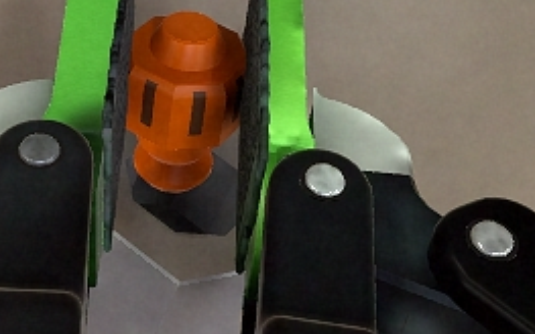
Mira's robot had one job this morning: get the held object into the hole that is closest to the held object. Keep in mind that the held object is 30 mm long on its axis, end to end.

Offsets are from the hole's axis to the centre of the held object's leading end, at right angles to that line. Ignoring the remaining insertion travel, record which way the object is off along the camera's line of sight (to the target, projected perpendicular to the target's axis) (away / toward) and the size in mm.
Toward, 9.6 mm
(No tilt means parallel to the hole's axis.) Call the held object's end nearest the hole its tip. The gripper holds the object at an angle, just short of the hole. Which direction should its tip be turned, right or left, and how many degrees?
Left, 12 degrees
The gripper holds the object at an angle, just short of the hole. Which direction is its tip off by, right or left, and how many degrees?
Right, 12 degrees
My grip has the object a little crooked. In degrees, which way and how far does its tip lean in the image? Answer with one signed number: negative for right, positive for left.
-12°
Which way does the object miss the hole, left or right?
left
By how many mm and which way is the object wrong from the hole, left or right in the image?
3.5 mm left
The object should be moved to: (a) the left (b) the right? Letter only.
b
